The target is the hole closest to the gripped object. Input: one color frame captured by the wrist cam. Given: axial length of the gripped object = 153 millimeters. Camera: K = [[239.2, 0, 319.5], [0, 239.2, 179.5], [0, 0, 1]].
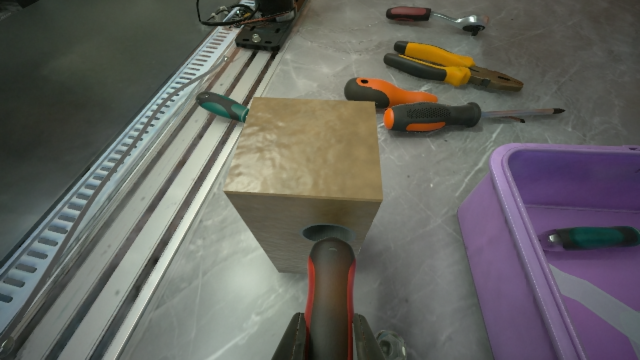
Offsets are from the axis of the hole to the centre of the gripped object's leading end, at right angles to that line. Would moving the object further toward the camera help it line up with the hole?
No

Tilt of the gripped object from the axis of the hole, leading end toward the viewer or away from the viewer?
Toward

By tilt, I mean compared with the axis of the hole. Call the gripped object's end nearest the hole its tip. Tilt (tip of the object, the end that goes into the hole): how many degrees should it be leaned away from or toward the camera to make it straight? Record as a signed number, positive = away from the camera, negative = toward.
6°

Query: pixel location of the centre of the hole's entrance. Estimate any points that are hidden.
[327, 234]

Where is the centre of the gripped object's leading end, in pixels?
[332, 238]

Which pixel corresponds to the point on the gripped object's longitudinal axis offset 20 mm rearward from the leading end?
[330, 289]

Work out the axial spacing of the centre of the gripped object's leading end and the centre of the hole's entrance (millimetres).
2.6

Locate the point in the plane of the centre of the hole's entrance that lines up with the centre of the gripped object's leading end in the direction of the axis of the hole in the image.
[333, 233]

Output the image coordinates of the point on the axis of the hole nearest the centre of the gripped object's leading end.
[327, 240]

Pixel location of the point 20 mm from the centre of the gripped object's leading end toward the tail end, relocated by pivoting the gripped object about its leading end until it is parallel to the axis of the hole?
[331, 289]
